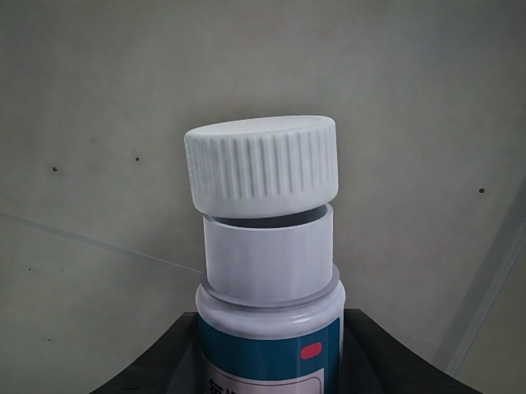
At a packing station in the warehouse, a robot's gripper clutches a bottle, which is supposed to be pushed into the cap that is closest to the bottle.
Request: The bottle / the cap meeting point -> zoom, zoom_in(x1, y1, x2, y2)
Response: zoom_in(110, 104, 400, 394)
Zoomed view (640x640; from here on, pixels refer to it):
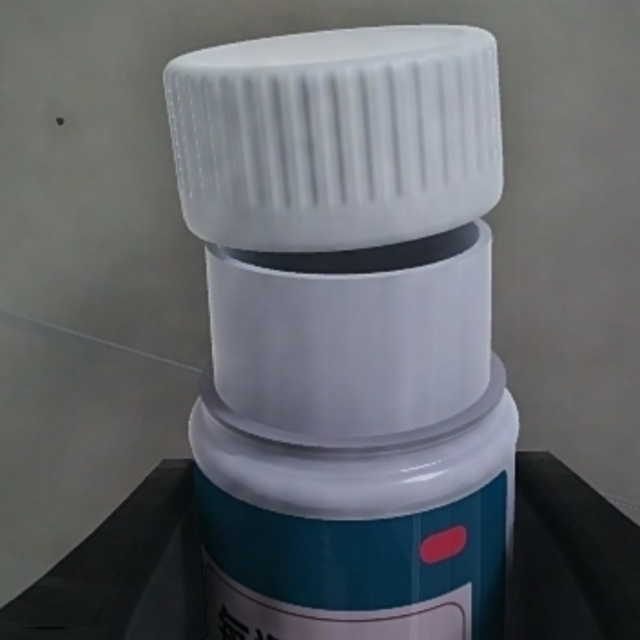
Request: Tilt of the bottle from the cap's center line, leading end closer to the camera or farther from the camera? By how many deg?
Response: 1° farther
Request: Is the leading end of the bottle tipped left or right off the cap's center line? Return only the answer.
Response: right
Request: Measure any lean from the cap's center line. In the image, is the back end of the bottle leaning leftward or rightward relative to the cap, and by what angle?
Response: Leftward, 4°
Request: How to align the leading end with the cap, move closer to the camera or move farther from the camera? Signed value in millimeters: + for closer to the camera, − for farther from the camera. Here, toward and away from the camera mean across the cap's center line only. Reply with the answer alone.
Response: -5
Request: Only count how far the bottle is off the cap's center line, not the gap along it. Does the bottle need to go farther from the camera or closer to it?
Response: Farther from the camera, by 5 mm.
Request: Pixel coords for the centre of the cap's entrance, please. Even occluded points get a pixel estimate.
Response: [343, 202]
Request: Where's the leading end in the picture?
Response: [347, 231]
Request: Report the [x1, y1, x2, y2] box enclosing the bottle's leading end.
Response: [205, 196, 491, 278]
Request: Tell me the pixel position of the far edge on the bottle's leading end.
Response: [344, 197]
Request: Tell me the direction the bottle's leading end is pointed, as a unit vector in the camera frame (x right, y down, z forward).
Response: [-0.03, -0.97, -0.25]
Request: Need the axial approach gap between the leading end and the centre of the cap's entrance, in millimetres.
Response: 2
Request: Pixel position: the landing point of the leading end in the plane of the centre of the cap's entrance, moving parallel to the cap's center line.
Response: [346, 214]
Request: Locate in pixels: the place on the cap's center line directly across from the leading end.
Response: [344, 218]
